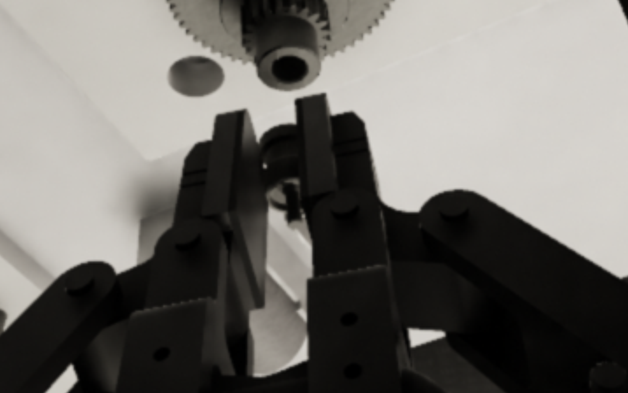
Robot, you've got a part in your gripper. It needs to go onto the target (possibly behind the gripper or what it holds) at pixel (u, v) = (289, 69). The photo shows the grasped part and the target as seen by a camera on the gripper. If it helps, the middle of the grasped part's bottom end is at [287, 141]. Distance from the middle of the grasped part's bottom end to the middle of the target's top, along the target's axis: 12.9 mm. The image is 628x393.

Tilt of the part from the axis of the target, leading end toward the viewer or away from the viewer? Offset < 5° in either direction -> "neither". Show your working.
If it were straight, the part would be seen about 50° from end-on
It's seen about 52° from end-on
Its back end leans 52 - 50 = 2° away from the viewer, so its leading end points toward the viewer
=> neither
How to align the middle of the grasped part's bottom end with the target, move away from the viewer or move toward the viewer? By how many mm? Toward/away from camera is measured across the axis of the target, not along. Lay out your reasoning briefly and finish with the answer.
Leading end at [287, 141], target at [289, 69]
Gap along the axis ≈ 12.9 mm
Pushed straight on, it lands at [284, 99]
Its miss has a component of 29.2 px away from the viewer
Scale that way ≈ 2.96 px/mm
Offset = 29.2 / 2.96 = 9.9 mm
=> Toward, 9.9 mm
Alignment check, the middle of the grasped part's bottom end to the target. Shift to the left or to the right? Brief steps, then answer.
Leading end at [287, 141], target at [289, 69]
Gap along the axis ≈ 12.9 mm
Pushed straight on, it lands at [284, 99]
Its miss has a component of 7.0 px to the left
Scale that way ≈ 4.19 px/mm
Offset = 7.0 / 4.19 = 1.7 mm
=> Right
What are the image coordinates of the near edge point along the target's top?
[287, 45]
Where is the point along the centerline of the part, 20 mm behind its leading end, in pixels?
[294, 218]
